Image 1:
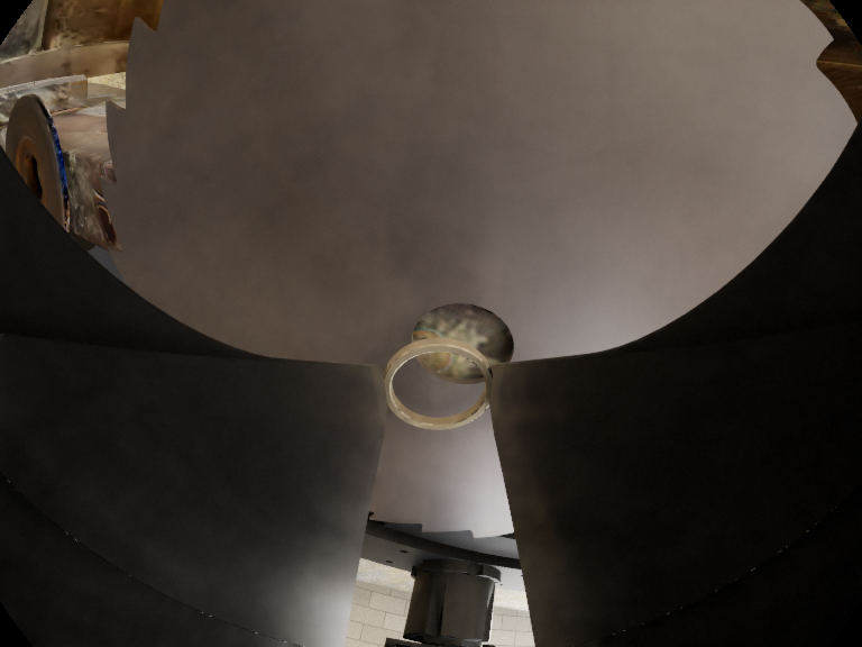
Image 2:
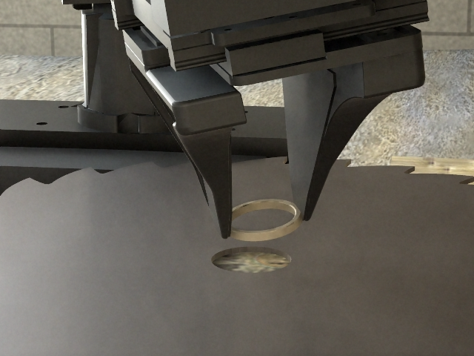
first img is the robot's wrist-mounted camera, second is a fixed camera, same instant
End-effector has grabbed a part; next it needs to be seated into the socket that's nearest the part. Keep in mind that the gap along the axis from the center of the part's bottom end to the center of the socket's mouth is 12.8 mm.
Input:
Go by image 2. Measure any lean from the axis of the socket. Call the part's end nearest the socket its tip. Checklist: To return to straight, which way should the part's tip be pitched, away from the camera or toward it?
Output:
The tip should be pitched 8° toward the camera.
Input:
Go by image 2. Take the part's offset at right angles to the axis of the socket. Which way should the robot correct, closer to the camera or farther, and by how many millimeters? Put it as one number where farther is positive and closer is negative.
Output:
-4.3 mm
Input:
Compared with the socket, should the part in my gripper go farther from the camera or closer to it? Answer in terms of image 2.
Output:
It should go closer to the camera.
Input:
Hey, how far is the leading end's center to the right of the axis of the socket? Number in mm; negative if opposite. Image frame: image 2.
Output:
4.5
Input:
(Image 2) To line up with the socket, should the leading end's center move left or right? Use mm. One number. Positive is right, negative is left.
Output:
-4.5
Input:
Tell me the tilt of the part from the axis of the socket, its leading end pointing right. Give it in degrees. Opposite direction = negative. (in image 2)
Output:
7
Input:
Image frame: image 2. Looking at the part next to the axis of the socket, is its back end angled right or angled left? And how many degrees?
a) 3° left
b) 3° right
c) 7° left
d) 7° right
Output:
c
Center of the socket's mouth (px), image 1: [462, 347]
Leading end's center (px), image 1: [438, 384]
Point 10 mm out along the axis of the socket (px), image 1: [459, 370]
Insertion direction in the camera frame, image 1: [0.15, -0.57, 0.81]
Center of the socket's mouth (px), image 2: [251, 259]
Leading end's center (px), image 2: [262, 223]
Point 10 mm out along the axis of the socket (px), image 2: [251, 234]
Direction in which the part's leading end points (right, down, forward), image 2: [0.13, 0.91, 0.39]
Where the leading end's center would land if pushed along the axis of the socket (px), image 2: [262, 255]
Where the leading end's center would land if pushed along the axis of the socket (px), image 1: [444, 354]
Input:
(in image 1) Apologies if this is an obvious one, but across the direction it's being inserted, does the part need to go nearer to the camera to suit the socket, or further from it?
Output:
nearer
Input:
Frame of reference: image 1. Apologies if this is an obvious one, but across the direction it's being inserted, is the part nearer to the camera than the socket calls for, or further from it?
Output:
further
